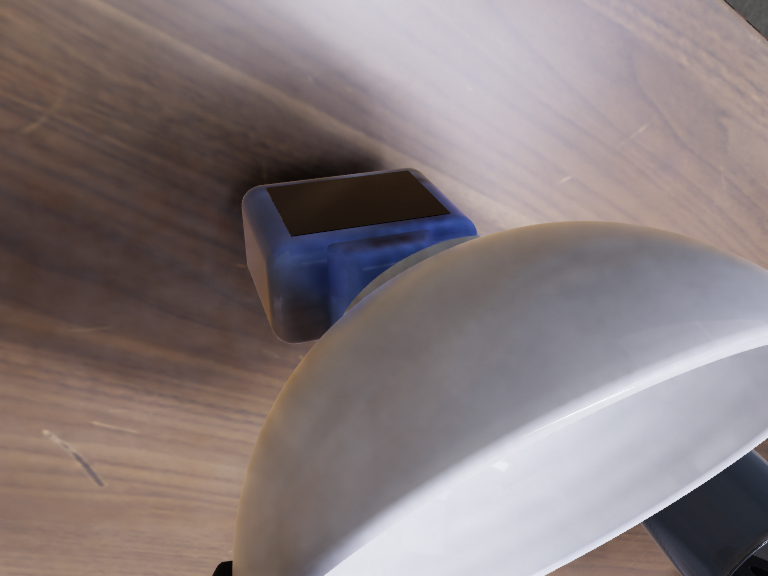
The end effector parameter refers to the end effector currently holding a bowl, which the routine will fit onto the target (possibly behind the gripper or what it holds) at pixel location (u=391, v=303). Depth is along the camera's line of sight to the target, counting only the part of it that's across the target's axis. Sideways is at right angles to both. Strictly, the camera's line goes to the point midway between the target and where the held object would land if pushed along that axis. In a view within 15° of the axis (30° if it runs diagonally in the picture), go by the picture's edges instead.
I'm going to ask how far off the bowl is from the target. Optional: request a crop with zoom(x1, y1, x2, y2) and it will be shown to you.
zoom(260, 106, 730, 576)
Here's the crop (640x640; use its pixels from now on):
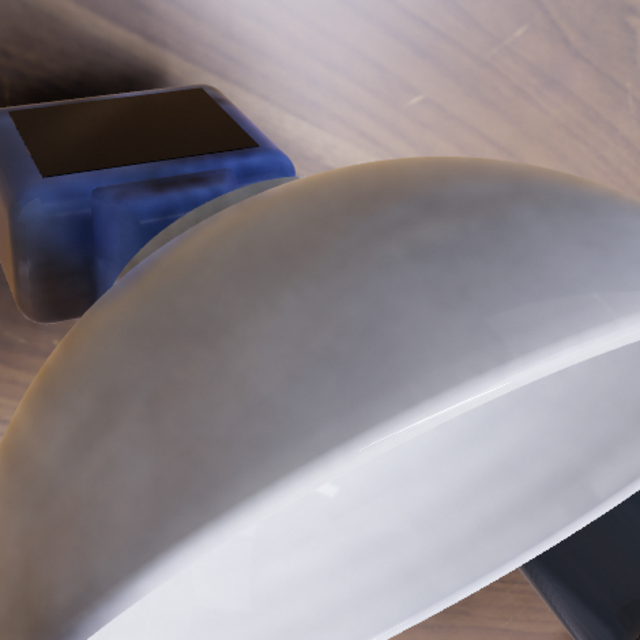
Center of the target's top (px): (179, 269)
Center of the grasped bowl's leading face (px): (232, 272)
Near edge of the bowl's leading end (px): (187, 212)
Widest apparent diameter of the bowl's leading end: 277 px
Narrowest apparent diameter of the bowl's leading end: 133 px
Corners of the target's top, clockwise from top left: (128, 214), (232, 198), (224, 318), (129, 336)
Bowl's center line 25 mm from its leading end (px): (290, 375)
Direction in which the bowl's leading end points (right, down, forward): [-0.40, -0.76, 0.52]
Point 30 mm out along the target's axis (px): (235, 353)
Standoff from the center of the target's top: 10 mm
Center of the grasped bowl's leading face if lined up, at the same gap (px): (197, 296)
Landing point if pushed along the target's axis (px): (213, 246)
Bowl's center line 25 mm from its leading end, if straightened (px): (286, 345)
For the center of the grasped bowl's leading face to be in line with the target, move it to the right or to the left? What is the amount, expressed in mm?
9 mm left
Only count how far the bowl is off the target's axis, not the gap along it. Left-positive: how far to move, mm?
9 mm
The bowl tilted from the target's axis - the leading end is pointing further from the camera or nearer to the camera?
Nearer
